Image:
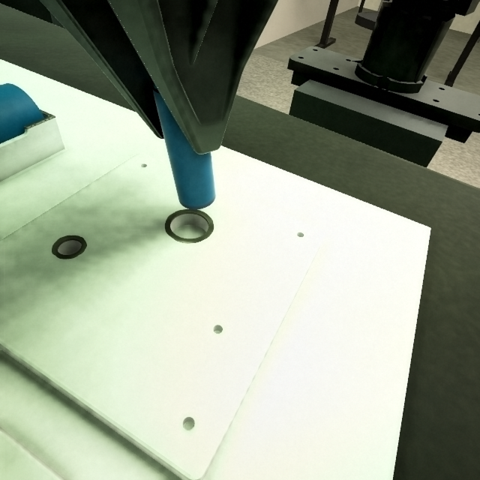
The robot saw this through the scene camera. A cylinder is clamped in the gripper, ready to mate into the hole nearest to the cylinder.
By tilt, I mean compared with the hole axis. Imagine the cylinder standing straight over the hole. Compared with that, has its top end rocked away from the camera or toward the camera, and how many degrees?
Toward the camera, 3 degrees.

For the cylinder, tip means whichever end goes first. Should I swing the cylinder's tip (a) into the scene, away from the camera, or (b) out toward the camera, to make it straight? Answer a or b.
b

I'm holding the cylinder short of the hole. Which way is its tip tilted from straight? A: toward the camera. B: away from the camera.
B

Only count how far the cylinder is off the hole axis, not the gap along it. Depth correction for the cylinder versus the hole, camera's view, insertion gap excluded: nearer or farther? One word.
nearer

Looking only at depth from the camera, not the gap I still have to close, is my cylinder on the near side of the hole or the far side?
It's on the far side.

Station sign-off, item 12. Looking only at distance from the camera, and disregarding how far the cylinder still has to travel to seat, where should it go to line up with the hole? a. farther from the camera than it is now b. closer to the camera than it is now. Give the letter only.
b

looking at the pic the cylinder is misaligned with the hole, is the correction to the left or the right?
to the left

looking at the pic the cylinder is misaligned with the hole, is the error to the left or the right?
to the right

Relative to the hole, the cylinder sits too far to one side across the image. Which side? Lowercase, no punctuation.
right

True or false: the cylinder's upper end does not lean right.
true
